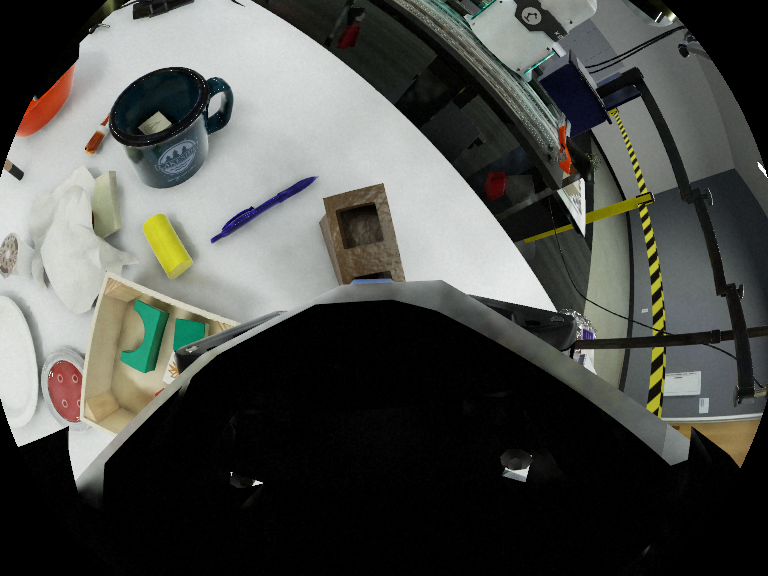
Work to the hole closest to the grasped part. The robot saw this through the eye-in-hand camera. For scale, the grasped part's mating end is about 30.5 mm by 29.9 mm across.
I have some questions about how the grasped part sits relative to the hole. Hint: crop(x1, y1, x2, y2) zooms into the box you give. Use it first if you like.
crop(330, 240, 440, 350)
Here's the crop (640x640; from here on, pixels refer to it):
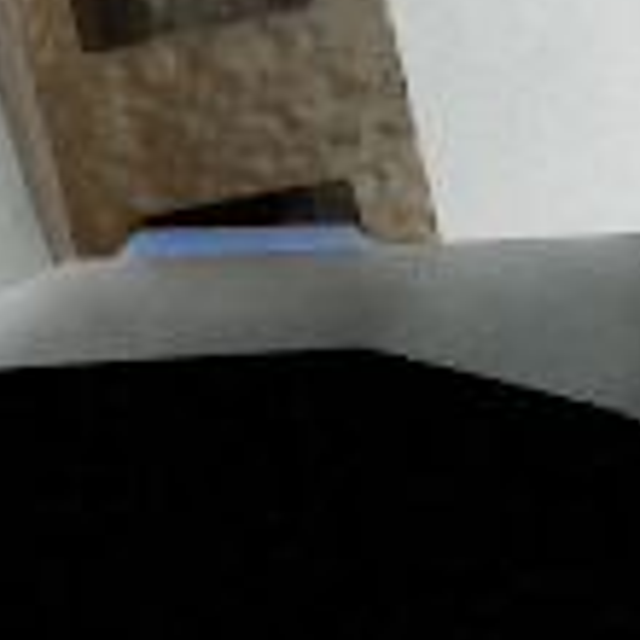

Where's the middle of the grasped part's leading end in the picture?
(252, 342)

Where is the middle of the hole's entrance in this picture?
(263, 311)

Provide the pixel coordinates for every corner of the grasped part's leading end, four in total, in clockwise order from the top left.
(131, 230), (362, 220), (371, 450), (144, 461)

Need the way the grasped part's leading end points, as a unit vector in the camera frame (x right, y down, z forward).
[-0.03, -0.10, 0.99]

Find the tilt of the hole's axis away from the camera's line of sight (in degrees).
13°

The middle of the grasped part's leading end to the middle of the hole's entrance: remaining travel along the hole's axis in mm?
Unclear when looking along the axis: roughly 17 to 41 mm. A look from the side would help.

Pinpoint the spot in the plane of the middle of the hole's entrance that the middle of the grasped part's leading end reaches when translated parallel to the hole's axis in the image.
(267, 300)

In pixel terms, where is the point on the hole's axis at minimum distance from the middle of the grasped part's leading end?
(248, 353)

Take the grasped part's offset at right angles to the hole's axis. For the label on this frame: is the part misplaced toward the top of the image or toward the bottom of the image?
Top

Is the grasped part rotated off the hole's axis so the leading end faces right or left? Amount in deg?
Hard to tell from this view: somewhere between 25° left and 4° right. A closer look or another angle would help.

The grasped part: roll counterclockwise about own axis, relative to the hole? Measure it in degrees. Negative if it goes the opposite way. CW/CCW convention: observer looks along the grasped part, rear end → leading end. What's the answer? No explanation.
-10

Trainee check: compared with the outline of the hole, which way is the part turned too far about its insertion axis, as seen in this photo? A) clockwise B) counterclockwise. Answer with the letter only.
A

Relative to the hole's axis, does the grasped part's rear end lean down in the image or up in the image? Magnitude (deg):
Hard to tell from this view: probably between 21° up and 8° down. I'd look again from closer, or from another side.
